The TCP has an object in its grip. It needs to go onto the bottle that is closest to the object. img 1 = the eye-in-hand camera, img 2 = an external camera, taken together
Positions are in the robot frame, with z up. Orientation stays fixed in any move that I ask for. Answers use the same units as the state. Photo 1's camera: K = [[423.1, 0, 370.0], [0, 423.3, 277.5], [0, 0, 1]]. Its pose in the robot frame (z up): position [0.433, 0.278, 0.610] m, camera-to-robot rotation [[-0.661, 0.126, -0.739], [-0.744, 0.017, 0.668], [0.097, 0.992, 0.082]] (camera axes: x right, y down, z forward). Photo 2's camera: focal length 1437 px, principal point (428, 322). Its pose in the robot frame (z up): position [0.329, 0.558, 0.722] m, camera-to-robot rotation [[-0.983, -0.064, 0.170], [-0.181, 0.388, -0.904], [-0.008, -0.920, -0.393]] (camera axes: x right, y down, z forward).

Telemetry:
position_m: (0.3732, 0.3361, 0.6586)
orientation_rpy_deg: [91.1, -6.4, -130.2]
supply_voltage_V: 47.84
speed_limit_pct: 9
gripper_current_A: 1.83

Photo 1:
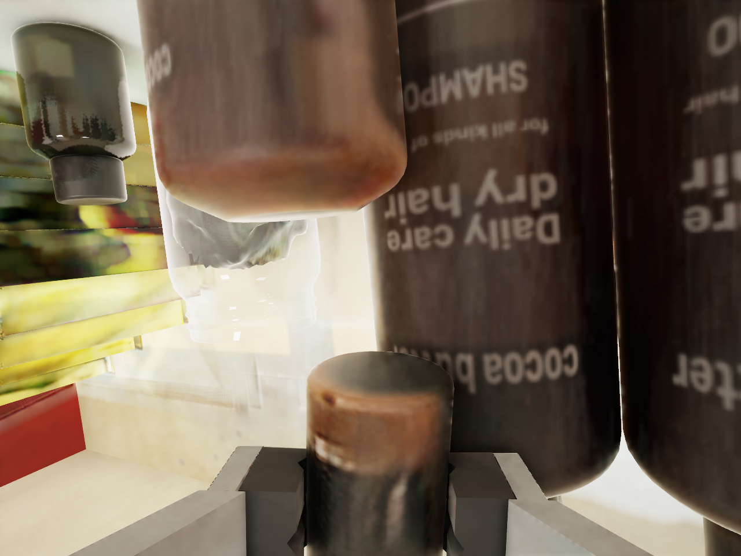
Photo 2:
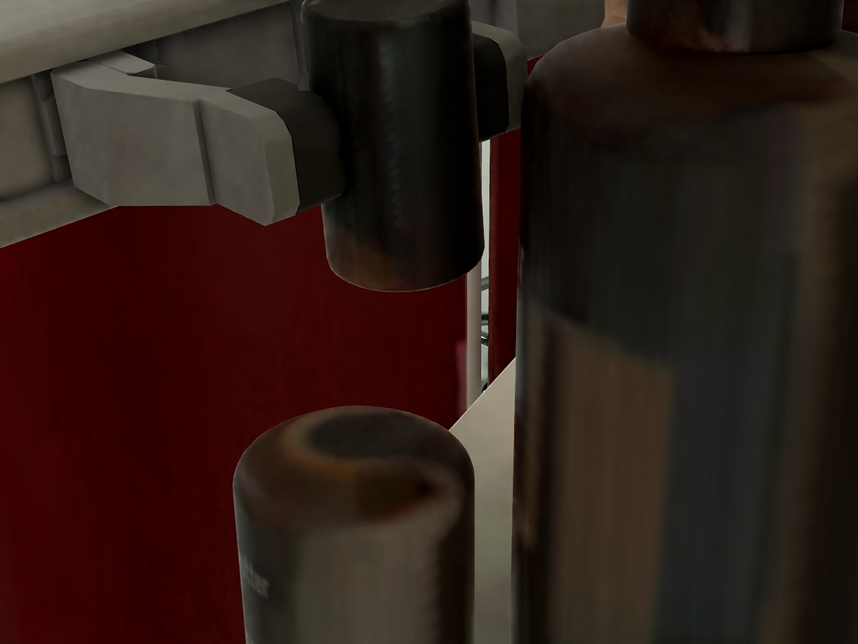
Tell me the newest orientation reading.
[91.1, -6.4, -130.2]
